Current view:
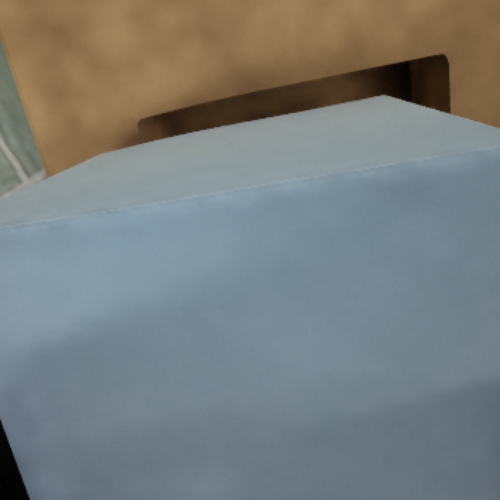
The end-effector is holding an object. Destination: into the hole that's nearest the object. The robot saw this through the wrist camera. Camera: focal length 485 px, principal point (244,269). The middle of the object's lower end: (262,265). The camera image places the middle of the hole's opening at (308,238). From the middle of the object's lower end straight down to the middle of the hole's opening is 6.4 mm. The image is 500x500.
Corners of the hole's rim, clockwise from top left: (134,114), (449,52), (456,344), (202,374)
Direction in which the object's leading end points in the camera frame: [0.06, -0.37, 0.93]
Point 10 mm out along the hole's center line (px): (310,251)
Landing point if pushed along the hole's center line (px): (263,256)
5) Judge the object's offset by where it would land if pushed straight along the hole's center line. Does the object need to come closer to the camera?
Yes.
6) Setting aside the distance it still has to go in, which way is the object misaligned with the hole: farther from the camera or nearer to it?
Farther
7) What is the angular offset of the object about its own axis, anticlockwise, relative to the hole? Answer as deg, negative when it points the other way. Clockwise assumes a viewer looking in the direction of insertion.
0
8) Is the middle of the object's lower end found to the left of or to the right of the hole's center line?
Left
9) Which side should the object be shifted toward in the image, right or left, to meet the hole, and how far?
Right, 12.1 mm
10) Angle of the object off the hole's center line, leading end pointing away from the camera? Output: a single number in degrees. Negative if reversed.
1
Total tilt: 1°
